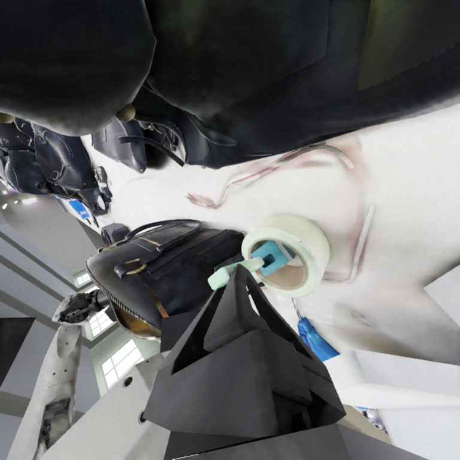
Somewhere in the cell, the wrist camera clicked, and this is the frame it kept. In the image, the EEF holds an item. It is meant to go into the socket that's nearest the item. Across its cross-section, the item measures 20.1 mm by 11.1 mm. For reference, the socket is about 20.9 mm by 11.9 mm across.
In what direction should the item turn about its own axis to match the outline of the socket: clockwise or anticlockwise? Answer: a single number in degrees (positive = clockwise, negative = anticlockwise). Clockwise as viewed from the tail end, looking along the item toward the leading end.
1

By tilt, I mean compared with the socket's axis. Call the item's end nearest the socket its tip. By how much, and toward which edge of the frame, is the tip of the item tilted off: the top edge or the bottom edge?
3° toward the top edge

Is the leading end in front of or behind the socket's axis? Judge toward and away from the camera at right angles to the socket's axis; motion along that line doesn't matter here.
Behind

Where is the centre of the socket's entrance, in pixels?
(267, 260)

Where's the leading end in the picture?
(256, 263)

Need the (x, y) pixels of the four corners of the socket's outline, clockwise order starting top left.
(258, 261), (270, 252), (276, 260), (263, 268)

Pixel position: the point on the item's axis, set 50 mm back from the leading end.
(239, 270)

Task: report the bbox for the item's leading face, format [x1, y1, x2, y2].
[249, 256, 264, 271]

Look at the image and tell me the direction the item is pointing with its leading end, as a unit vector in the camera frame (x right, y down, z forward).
[0.49, 0.06, 0.87]

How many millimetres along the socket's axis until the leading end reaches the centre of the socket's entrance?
Unclear at this size: about 17 to 40 mm. A closer look would help.

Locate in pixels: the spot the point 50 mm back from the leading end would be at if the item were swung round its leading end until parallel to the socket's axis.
(236, 268)

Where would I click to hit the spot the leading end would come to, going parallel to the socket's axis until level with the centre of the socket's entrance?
(262, 262)

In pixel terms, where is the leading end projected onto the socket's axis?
(261, 261)
